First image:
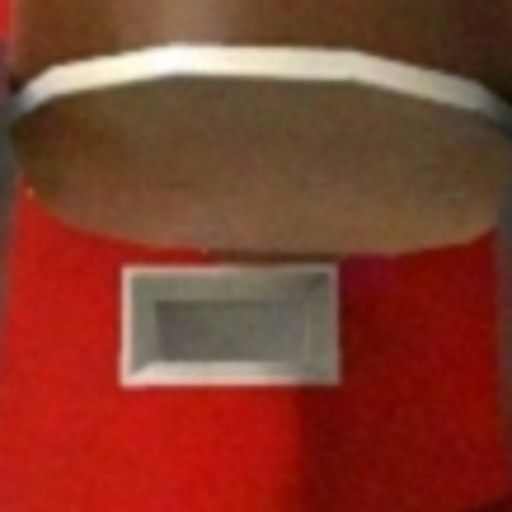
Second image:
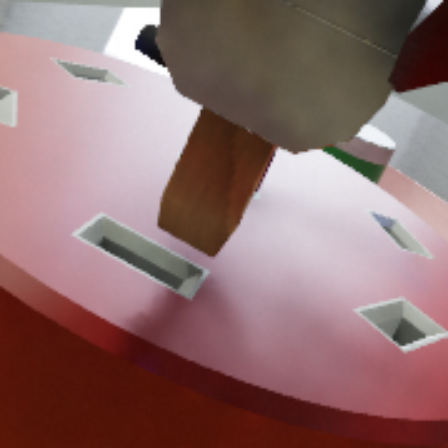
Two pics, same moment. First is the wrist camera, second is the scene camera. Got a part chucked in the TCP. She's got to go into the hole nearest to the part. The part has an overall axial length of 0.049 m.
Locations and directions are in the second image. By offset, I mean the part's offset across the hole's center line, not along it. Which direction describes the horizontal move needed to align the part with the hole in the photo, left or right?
Left
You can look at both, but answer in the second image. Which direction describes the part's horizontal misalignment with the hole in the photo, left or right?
Right
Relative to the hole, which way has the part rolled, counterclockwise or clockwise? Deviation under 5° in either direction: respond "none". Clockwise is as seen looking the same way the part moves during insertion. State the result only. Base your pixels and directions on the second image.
none
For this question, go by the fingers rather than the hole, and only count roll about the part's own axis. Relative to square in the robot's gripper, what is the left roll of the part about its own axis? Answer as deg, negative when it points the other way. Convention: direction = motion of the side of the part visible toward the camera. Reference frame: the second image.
-0.8
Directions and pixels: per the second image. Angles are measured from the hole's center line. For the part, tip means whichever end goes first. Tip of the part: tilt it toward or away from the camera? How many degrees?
Toward, 4.2°
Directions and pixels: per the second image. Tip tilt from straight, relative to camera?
4.2° away from the camera.
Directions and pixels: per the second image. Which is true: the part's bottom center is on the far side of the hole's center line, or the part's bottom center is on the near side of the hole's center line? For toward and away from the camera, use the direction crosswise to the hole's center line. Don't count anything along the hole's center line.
far side
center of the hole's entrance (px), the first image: [230, 324]
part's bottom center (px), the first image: [277, 251]
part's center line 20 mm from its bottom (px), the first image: [273, 167]
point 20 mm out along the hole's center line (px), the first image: [223, 225]
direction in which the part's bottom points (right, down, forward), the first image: [0.01, 0.29, 0.96]
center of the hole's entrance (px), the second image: [143, 253]
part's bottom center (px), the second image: [185, 241]
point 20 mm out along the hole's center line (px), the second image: [224, 87]
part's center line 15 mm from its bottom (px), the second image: [240, 124]
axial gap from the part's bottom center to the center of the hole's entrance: 2 mm
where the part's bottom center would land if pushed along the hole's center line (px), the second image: [179, 253]
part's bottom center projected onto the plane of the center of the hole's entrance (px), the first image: [277, 259]
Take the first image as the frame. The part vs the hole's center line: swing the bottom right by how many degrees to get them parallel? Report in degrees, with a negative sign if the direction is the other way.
-0.7
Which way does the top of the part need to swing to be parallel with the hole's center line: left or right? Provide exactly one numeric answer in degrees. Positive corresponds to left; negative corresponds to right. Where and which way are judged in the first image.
-0.7
